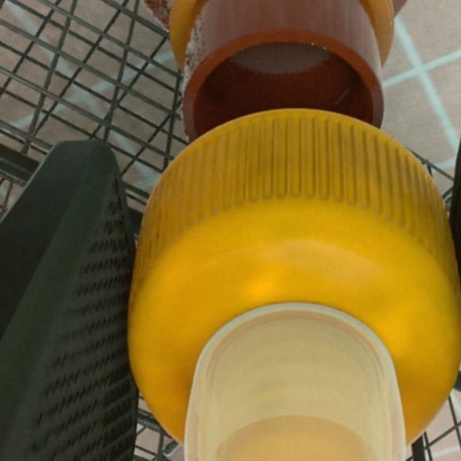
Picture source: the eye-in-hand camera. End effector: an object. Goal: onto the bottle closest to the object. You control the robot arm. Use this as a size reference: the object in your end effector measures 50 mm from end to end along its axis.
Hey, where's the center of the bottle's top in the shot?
[283, 117]

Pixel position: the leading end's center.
[295, 248]

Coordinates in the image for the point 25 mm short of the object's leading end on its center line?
[297, 410]

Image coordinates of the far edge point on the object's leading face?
[298, 370]

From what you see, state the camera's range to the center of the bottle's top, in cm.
10.8 cm

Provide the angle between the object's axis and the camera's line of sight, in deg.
32°

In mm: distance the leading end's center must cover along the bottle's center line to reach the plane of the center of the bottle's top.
19.2 mm

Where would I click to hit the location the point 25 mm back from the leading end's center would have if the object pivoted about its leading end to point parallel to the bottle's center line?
[304, 460]

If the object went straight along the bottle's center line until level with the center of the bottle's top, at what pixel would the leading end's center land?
[290, 134]

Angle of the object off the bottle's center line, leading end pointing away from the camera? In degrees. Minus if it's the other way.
+14

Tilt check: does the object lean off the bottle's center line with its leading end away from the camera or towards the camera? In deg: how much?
Away, 14°

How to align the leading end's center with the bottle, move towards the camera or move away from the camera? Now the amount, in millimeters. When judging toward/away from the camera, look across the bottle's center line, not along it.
Towards, 2.8 mm

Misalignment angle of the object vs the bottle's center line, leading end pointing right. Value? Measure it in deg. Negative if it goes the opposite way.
+1

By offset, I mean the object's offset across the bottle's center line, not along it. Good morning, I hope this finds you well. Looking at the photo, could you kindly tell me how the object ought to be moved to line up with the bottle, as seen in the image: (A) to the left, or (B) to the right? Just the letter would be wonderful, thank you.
A

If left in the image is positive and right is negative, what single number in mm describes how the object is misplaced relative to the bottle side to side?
-0.7 mm

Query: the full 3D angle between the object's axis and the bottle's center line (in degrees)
14°

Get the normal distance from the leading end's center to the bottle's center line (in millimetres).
2.9 mm
